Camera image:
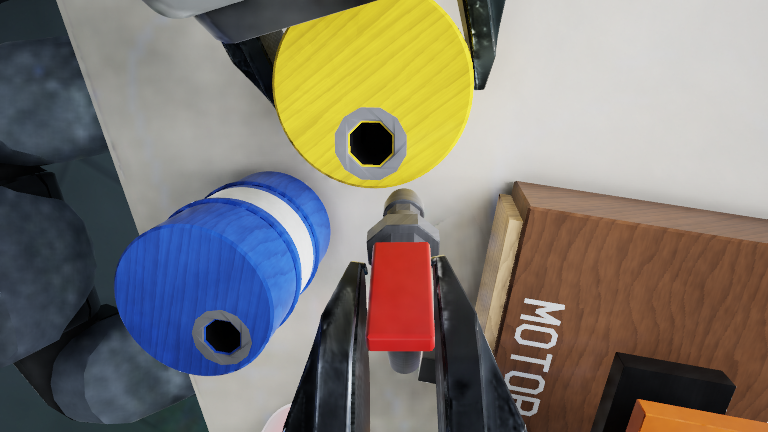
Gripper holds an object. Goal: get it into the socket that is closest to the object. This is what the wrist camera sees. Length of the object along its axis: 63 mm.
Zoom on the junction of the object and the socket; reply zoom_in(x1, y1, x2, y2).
zoom_in(320, 70, 560, 310)
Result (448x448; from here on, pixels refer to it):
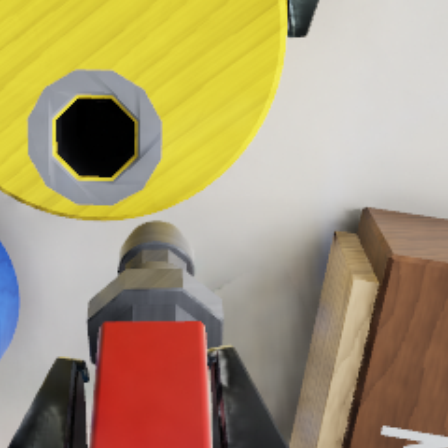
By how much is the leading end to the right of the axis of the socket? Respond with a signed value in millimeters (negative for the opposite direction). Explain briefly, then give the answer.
Leading end at [156, 244], socket at [94, 139]
Gap along the axis ≈ 4.0 mm
Pushed straight in, it lands at [158, 237]
Its miss has a component of 64.6 px to the right
Scale that way ≈ 6.04 px/mm
Offset = 64.6 / 6.04 = 10.7 mm
Answer: 10.7
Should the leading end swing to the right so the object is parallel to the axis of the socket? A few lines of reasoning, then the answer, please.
Leading end at [156, 244]
30 mm back along its center line: [154, 371]
If it were straight, that would be at [136, 304]
The difference has a component of 17.8 px to the right
At about 7.46 px/mm, that's 17.8 / 7.46 = 2.4 mm
Its rear end leans asin(2.4 / 30) = 5° that way, so its leading end points to the left
Answer: Yes
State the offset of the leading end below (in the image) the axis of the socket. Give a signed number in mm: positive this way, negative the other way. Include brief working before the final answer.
Leading end at [156, 244], socket at [94, 139]
Gap along the axis ≈ 4.0 mm
Pushed straight in, it lands at [158, 237]
Its miss has a component of 96.9 px toward the bottom of the picture
Scale that way ≈ 5.97 px/mm
Offset = 96.9 / 5.97 = 16.2 mm
Answer: 16.2
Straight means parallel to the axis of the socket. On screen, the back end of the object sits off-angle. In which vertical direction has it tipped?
Down
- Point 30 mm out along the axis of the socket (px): [59, 174]
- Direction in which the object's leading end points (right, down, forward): [0.04, -0.60, 0.80]
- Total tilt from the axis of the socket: 20 deg
